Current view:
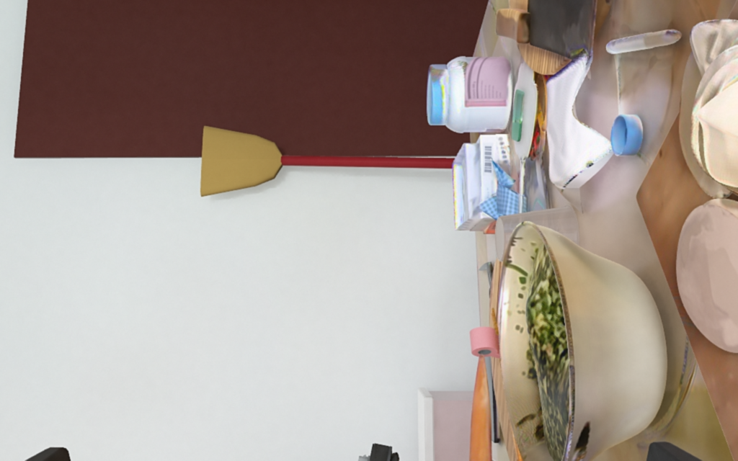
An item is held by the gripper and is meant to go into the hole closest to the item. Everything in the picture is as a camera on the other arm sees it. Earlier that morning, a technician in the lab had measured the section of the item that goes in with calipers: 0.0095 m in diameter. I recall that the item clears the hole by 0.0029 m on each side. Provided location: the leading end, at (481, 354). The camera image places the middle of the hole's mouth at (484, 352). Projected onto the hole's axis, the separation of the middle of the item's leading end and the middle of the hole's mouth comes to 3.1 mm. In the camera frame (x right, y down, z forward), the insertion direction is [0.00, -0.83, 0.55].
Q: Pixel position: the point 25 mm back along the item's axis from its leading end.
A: (481, 373)
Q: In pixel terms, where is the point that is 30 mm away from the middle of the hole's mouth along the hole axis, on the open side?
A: (487, 374)
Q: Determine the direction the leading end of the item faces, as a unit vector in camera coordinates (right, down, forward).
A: [0.11, -0.84, 0.53]
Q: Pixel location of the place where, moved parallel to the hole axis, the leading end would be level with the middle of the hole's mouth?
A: (481, 352)
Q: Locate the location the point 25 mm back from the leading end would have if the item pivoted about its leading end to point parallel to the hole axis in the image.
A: (483, 373)
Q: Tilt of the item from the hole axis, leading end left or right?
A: Right
